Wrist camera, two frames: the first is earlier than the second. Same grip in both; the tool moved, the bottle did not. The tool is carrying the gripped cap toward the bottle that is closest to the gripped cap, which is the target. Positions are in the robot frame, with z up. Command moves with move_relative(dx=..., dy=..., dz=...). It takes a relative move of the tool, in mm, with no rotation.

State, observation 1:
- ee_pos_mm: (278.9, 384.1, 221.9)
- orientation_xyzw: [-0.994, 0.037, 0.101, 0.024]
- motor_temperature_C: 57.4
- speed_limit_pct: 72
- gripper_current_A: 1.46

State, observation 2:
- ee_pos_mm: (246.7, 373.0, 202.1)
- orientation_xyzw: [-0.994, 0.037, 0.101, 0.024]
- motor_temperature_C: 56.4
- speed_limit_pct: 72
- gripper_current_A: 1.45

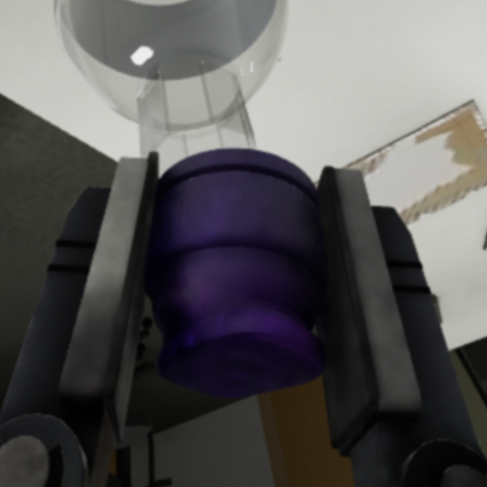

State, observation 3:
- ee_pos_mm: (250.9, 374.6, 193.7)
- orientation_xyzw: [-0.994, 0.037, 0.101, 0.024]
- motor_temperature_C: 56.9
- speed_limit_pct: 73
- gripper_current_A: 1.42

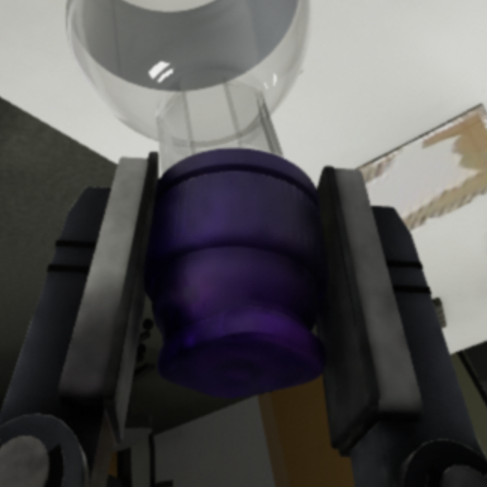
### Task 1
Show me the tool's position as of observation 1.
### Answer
(278.9, 384.1, 221.9)

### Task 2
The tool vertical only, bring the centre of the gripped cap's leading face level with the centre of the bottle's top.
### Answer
move_relative(dx=0.0, dy=0.0, dz=-6.7)
